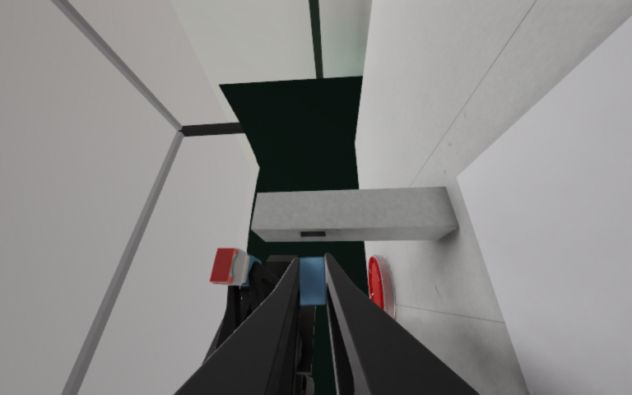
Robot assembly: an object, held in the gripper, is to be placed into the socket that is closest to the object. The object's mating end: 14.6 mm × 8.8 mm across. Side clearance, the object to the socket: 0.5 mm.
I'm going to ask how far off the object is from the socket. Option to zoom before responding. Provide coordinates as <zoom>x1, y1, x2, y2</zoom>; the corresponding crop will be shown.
<zoom>250, 210, 370, 330</zoom>
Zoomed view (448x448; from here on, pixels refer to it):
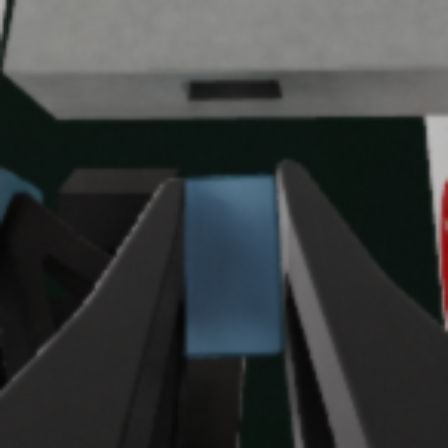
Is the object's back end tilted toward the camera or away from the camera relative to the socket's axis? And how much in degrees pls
7° away
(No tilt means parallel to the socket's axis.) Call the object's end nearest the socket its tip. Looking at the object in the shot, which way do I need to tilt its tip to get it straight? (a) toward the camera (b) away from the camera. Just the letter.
b
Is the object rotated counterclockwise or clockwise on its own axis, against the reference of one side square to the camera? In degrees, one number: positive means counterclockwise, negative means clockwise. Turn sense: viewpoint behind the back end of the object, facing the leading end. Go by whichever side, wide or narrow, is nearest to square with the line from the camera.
+6
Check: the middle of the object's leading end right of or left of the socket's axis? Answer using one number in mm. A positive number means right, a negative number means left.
+0.1
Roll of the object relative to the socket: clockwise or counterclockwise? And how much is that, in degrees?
0°
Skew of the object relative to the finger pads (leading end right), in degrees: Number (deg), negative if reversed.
0
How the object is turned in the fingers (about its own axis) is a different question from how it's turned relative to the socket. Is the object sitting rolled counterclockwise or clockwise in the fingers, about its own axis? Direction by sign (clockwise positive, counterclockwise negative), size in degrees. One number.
-6
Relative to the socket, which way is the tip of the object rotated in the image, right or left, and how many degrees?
Left, 3 degrees
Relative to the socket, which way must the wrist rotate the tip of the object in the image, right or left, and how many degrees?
Right, 3 degrees
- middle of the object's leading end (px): [230, 175]
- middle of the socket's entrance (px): [232, 90]
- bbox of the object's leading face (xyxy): [177, 170, 279, 179]
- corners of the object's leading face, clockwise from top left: [177, 174], [276, 170], [279, 175], [187, 179]
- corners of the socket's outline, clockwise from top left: [178, 81], [279, 80], [282, 99], [188, 100]
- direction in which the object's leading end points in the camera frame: [-0.03, -0.93, 0.37]
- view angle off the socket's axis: 72°
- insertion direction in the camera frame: [0.02, -0.88, 0.47]
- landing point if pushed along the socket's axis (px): [232, 90]
